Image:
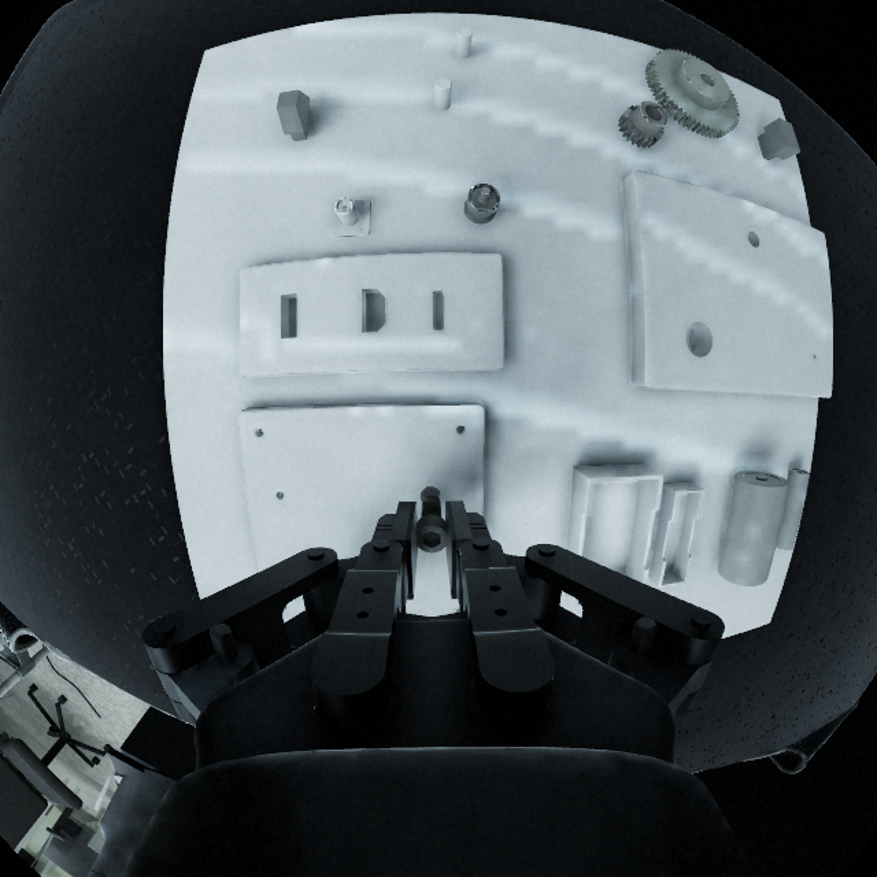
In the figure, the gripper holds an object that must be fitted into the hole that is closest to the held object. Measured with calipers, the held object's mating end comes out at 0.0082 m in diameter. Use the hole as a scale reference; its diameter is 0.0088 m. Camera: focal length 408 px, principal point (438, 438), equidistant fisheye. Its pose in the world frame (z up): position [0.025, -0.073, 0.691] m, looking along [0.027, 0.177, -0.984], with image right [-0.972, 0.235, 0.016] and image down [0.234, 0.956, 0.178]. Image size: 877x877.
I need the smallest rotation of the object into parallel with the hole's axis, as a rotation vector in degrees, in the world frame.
[10, -2, 0]
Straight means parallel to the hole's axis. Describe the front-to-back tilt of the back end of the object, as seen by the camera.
Leaning away from the camera
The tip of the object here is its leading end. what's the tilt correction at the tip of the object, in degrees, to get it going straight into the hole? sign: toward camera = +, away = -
-10°
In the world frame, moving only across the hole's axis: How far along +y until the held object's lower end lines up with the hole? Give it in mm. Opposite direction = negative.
-2.0
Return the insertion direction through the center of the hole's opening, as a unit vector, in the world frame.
[0.00, 0.00, -1.00]
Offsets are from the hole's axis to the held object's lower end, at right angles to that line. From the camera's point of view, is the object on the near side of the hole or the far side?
The far side.
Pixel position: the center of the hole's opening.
(430, 496)
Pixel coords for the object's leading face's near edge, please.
(431, 494)
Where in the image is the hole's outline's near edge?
(430, 486)
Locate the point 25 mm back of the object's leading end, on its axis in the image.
(431, 534)
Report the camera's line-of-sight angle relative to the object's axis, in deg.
29 deg
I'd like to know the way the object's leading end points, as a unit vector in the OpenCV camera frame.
[-0.02, -0.34, 0.94]
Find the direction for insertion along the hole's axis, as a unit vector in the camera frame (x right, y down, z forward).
[-0.02, -0.18, 0.98]
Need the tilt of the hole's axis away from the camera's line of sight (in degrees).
18 deg
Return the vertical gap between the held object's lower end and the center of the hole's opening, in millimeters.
3.3 mm
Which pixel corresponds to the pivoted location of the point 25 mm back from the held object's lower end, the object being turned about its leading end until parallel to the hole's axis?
(431, 524)
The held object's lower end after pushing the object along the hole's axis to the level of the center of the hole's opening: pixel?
(431, 500)
